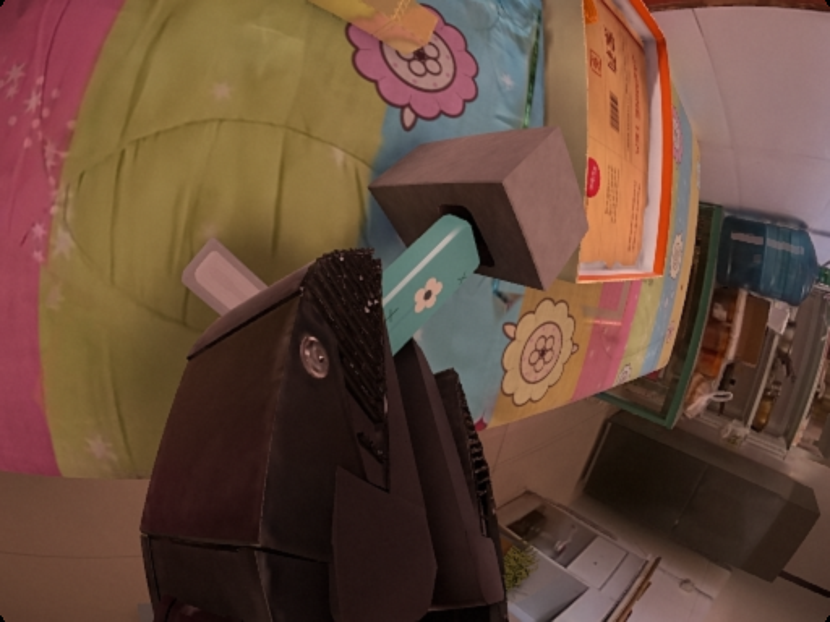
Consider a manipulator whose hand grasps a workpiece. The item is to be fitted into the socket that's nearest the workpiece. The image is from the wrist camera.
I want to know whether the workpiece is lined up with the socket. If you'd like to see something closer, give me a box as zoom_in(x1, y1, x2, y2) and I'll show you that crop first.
zoom_in(370, 130, 550, 310)
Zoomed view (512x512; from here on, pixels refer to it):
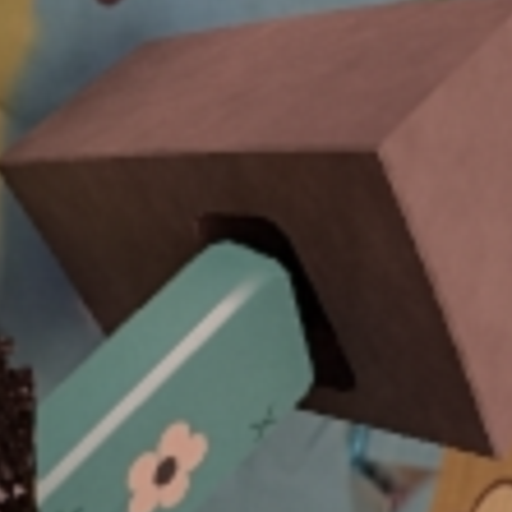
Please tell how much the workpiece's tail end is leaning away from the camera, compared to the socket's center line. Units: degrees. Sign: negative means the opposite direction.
2
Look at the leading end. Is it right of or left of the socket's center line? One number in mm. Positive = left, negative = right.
0
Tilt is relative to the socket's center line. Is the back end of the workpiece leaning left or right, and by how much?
Left, 2°
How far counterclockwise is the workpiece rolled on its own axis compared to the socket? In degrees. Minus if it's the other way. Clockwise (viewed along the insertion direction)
-16
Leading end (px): (273, 308)
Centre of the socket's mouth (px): (275, 304)
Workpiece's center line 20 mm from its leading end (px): (165, 415)
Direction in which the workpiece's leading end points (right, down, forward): [0.68, -0.70, 0.23]
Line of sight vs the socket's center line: 60°
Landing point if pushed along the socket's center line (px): (276, 305)
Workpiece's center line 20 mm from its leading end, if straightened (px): (170, 417)
